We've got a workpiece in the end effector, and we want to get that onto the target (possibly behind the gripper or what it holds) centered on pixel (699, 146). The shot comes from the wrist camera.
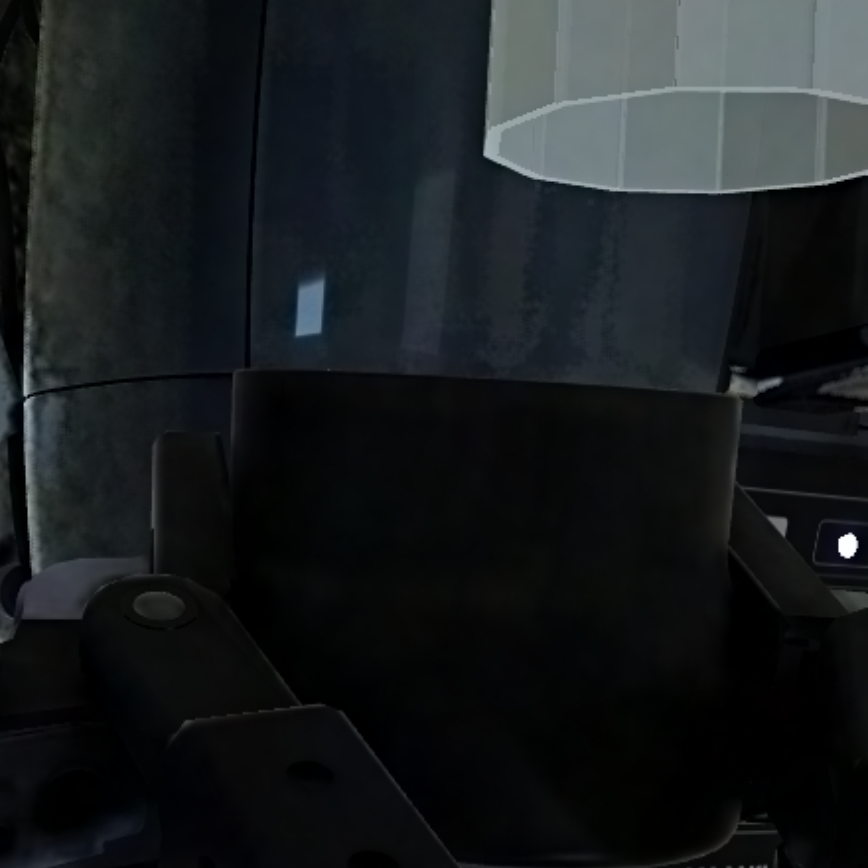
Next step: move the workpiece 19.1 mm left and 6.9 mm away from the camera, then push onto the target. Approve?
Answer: No. That move goes the wrong way. Tilt the workpiece's back end 5° towards the camera, pivoting on its leading end. Move the workpiece 19.1 mm right and 6.9 mm away from the camera. Then slide it straight on.

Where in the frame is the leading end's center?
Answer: (479, 381)

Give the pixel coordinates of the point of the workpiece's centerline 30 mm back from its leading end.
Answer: (462, 695)

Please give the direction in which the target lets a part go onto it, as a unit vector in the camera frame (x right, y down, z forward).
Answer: [0.07, -1.00, 0.07]

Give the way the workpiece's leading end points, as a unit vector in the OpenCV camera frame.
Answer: [0.05, -1.00, -0.01]

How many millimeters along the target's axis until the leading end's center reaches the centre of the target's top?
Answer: 24.4 mm

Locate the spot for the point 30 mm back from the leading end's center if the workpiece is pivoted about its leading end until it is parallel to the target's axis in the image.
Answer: (462, 698)

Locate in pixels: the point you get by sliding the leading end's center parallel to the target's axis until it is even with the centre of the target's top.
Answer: (493, 129)
